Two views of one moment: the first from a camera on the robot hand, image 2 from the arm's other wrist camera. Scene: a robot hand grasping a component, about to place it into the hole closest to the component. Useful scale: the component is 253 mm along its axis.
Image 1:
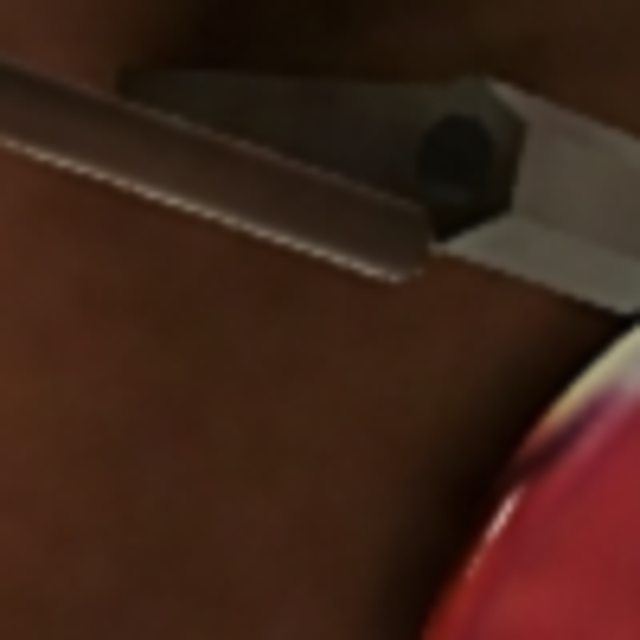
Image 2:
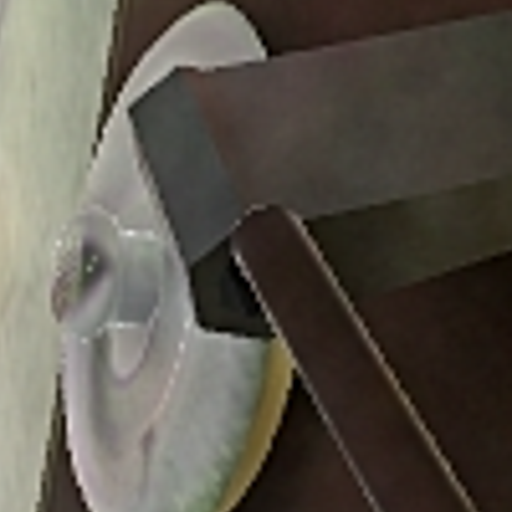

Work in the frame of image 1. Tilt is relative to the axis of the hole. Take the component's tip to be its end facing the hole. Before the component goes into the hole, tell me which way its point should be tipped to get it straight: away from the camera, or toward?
Away
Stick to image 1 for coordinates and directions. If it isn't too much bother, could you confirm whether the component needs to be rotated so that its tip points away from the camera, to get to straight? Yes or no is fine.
Yes
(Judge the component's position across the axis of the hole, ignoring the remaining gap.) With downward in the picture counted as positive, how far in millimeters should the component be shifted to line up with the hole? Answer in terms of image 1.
-7.7 mm
